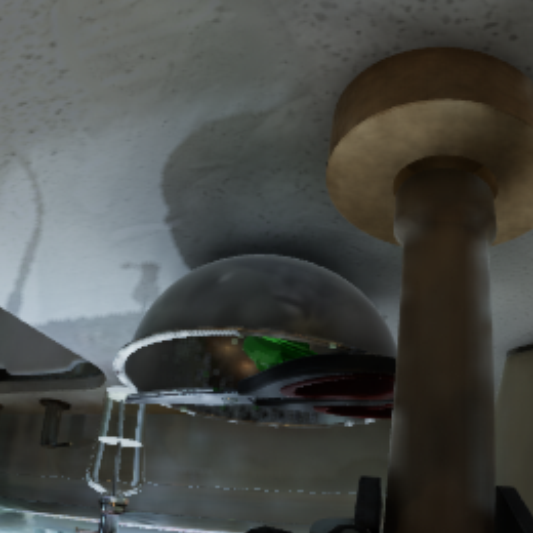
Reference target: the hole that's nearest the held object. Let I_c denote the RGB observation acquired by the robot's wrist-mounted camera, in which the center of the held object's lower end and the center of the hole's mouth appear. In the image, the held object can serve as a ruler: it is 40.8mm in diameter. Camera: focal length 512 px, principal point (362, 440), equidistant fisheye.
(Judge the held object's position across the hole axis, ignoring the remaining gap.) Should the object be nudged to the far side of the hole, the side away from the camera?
No
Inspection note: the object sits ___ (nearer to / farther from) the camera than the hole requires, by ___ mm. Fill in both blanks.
Farther from, 3 mm
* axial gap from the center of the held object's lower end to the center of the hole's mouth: 2 mm
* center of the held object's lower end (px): (444, 197)
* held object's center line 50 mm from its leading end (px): (445, 301)
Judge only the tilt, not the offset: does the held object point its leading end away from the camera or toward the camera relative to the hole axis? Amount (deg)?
away, 0.9°
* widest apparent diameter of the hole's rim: 105 px
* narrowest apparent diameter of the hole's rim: 64 px
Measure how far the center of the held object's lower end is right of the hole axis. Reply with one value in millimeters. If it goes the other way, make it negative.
0
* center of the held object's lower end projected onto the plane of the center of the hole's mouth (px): (444, 193)
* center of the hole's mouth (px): (445, 189)
